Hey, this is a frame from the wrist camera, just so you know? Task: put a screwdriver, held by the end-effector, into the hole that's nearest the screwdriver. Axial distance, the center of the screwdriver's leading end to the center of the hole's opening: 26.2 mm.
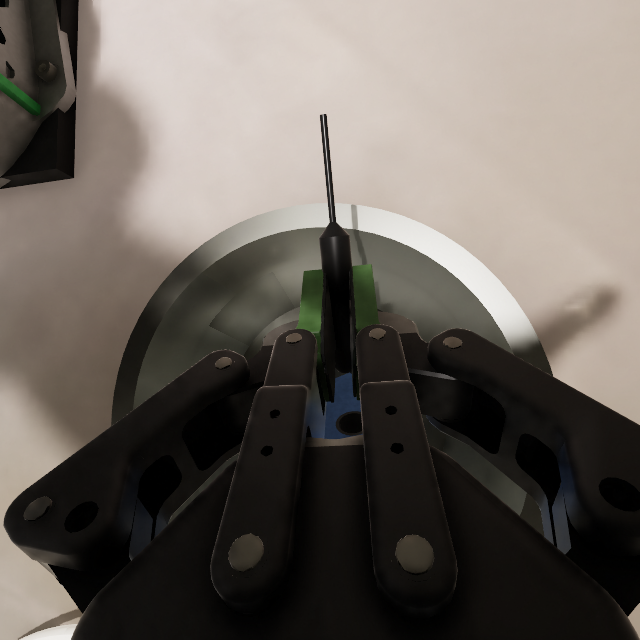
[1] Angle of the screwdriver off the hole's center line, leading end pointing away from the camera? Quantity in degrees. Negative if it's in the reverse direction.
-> -15

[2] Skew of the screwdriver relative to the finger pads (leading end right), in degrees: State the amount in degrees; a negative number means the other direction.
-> 0

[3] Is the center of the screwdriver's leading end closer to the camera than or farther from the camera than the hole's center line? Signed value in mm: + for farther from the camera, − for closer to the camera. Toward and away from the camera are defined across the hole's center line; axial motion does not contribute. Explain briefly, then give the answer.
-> Leading end at [346, 370], hole at [353, 422]
Gap along the axis ≈ 26.2 mm
Pushed straight in, it lands at [353, 423]
Its miss has a component of 0.8 px closer to the camera
Scale that way ≈ 1.66 px/mm
Offset = 0.8 / 1.66 = 0.5 mm
Answer: -0.5

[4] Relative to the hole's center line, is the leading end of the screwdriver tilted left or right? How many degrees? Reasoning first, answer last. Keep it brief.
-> Leading end at [346, 370]
50 mm back along its center line: [334, 236]
If it were straight, that would be at [329, 242]
The difference has a component of 5.3 px right
At about 2.95 px/mm, that's 5.3 / 2.95 = 1.8 mm
Its back end leans asin(1.8 / 50) = 2° that way, so its leading end points left
Answer: Left, 2 deg
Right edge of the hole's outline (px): [368, 421]
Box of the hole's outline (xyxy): [338, 413, 368, 433]
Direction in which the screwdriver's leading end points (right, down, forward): [0.10, 0.97, 0.20]
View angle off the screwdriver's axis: 71 deg
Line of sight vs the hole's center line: 49 deg
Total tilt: 15 deg
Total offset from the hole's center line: 0.5 mm
